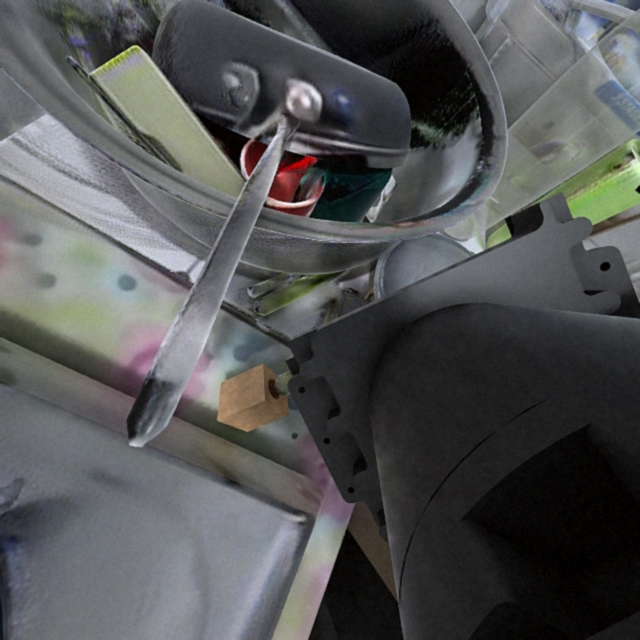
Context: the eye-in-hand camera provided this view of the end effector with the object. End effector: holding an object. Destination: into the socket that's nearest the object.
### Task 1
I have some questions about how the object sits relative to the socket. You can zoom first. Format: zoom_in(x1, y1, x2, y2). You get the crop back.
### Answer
zoom_in(220, 310, 320, 410)
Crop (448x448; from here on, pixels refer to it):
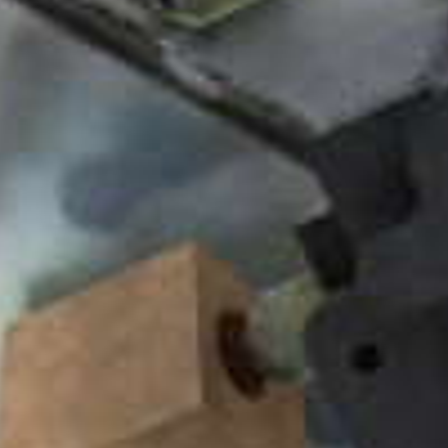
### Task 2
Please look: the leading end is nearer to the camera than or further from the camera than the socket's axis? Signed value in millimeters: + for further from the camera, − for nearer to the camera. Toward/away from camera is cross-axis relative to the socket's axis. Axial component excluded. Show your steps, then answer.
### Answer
Leading end at (252, 348), socket at (241, 352)
Gap along the axis ≈ 1.3 mm
Pushed straight in, it lands at (245, 351)
Its miss has a component of 4.2 px further from the camera
Scale that way ≈ 2.64 px/mm
Offset = 4.2 / 2.64 = 1.6 mm
So: 1.6
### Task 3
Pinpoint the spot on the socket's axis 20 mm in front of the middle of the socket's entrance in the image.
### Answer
(344, 308)
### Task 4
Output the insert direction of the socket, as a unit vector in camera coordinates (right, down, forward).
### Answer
[-0.89, 0.42, 0.15]
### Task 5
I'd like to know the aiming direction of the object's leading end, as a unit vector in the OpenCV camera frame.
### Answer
[-0.90, 0.42, 0.14]
